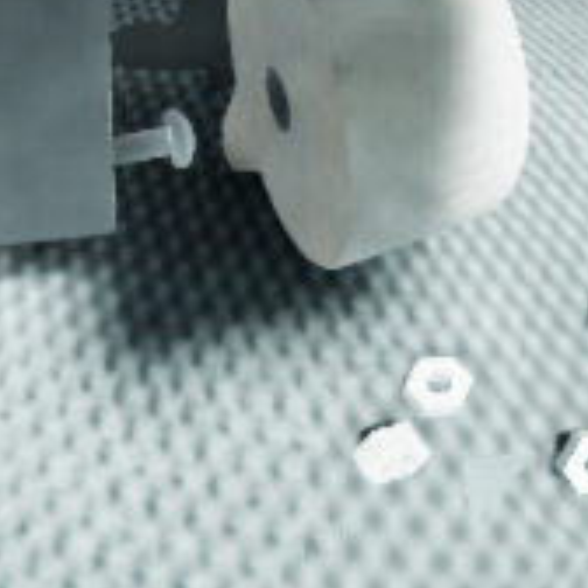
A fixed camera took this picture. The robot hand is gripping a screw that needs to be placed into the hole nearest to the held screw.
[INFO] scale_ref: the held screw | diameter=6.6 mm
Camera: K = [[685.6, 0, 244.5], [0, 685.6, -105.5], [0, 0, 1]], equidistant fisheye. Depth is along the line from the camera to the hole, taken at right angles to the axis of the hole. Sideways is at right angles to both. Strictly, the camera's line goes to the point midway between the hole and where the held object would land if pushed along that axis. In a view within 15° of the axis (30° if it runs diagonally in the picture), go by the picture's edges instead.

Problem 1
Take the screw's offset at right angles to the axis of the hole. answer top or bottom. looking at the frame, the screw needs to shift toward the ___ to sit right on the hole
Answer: top

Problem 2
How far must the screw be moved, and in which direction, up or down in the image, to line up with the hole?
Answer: 1.8 mm up

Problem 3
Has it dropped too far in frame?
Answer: Yes

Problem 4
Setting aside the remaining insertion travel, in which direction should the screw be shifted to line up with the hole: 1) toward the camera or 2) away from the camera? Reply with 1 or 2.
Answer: 1

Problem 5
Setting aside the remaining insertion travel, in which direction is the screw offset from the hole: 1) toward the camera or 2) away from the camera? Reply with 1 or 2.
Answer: 2
